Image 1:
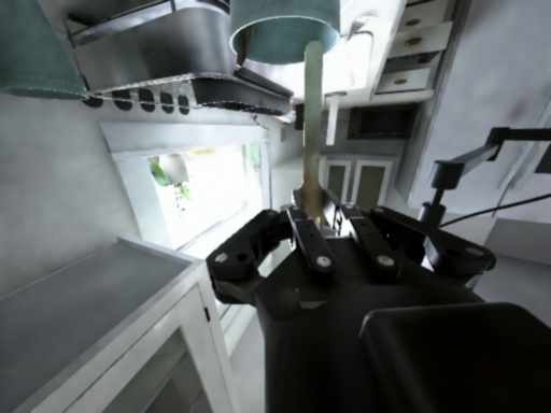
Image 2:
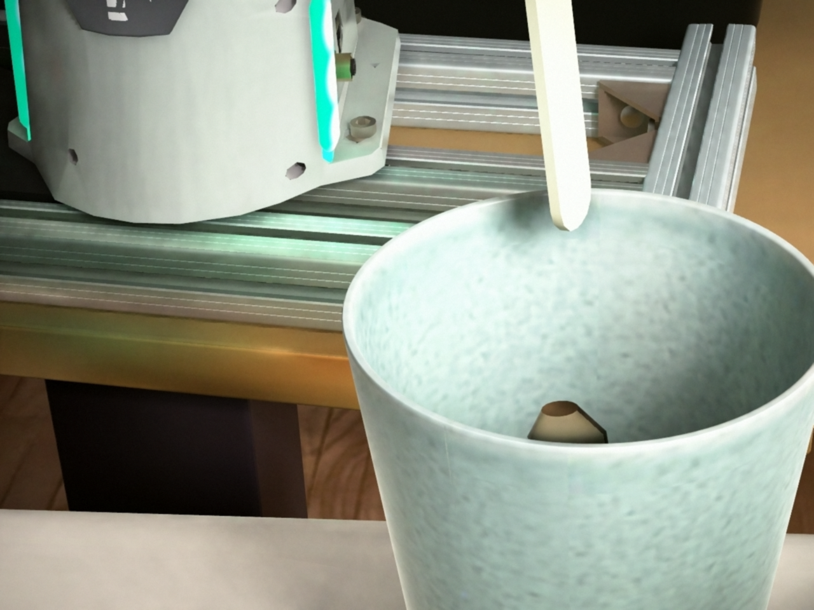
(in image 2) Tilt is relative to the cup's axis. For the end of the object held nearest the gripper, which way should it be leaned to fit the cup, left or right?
right

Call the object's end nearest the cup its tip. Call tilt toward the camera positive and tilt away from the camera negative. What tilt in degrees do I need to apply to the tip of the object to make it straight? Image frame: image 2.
-3.5°

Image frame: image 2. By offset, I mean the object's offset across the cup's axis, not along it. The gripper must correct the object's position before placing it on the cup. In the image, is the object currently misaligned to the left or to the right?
To the left

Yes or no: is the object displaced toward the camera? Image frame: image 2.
No
